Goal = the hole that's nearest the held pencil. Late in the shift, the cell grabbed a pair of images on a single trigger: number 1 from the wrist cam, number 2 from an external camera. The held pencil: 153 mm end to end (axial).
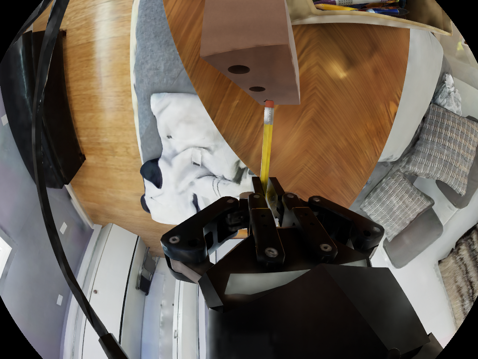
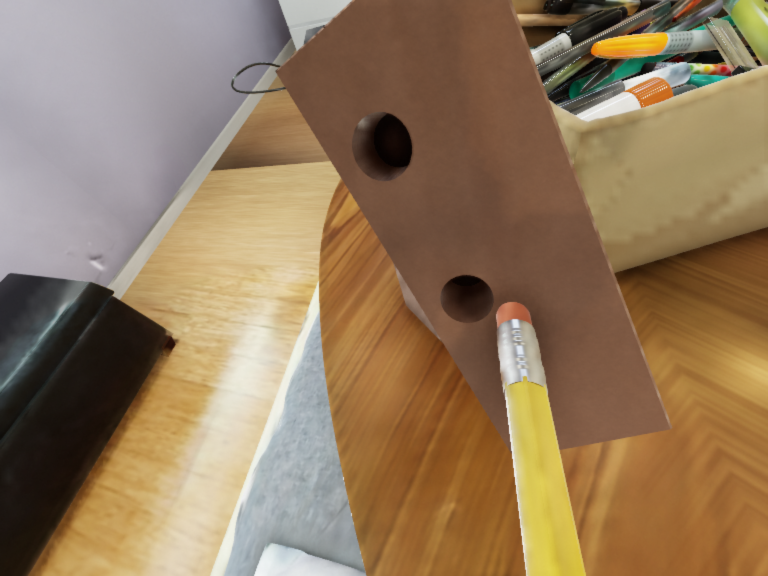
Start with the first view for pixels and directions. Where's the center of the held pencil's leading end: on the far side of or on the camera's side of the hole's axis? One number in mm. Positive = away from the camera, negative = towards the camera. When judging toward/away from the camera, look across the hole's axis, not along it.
-0.2

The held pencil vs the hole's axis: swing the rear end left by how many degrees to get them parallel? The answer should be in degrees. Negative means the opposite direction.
-3

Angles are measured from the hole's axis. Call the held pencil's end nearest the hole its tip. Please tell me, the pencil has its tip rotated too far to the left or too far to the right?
Too far to the right.

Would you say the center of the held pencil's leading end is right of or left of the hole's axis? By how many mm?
9.5 mm right

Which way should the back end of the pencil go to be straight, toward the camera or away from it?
Toward the camera, by 17°.

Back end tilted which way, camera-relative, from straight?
Away from the camera.
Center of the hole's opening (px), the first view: (257, 89)
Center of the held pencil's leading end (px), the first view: (269, 100)
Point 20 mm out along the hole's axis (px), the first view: (257, 114)
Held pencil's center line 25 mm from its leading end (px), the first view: (267, 131)
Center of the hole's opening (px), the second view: (466, 299)
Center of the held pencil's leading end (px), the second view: (512, 311)
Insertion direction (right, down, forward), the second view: [0.20, -0.46, 0.87]
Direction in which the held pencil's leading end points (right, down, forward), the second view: [0.15, -0.70, 0.70]
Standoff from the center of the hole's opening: 8.9 mm
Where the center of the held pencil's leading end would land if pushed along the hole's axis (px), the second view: (507, 291)
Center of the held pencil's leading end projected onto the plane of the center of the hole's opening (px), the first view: (269, 89)
